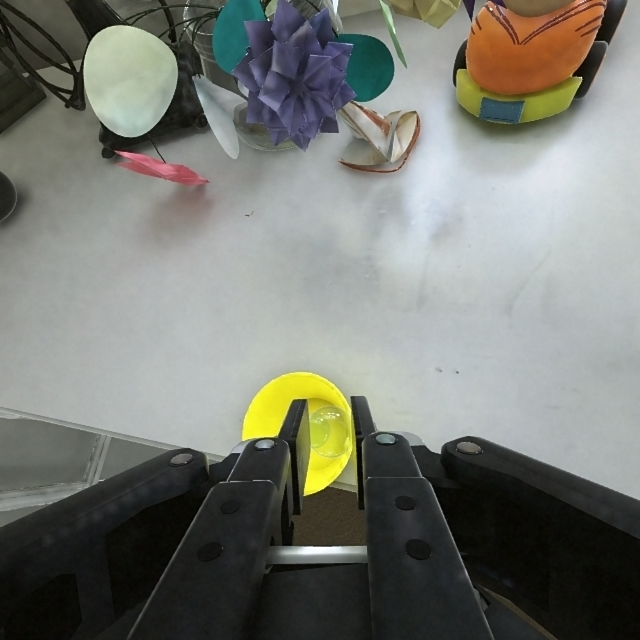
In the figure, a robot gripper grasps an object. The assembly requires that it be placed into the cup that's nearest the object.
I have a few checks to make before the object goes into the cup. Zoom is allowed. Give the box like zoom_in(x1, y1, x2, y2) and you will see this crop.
zoom_in(120, 170, 510, 560)
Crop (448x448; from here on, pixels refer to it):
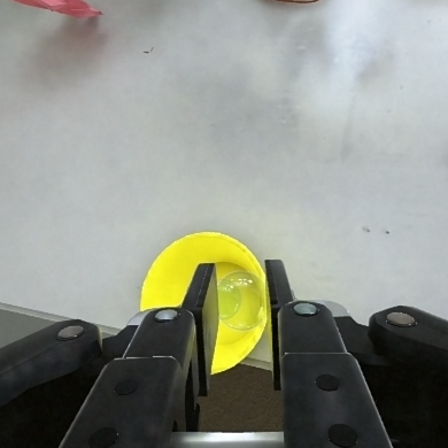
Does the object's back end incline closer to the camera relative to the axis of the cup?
yes
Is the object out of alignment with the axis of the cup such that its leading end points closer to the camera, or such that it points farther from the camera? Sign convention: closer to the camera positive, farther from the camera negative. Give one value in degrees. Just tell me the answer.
-13
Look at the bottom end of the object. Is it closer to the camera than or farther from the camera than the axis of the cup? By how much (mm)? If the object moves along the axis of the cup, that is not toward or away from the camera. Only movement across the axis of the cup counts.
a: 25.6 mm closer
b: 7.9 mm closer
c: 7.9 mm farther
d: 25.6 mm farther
a
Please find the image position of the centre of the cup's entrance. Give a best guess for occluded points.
[201, 299]
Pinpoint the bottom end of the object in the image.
[242, 299]
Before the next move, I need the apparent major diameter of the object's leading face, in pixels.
59
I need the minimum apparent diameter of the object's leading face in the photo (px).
56
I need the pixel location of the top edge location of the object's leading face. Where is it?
[245, 270]
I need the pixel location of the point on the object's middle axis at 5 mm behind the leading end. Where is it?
[241, 302]
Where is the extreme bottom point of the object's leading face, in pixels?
[238, 329]
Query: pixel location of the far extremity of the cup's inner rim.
[144, 291]
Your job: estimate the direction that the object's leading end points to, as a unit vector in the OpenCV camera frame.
[0.06, 0.16, 0.99]
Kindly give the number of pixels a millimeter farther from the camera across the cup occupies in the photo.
2.2
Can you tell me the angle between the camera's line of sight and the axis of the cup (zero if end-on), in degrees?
20
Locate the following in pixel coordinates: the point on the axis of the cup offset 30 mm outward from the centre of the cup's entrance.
[173, 295]
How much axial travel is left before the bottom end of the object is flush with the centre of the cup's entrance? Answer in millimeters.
30.6 mm
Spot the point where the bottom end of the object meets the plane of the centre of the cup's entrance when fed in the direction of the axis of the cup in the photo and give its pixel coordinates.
[259, 302]
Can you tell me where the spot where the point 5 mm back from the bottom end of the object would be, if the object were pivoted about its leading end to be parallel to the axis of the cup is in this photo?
[238, 298]
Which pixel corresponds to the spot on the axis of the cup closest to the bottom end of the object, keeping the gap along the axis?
[172, 295]
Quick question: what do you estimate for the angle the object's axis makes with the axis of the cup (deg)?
17
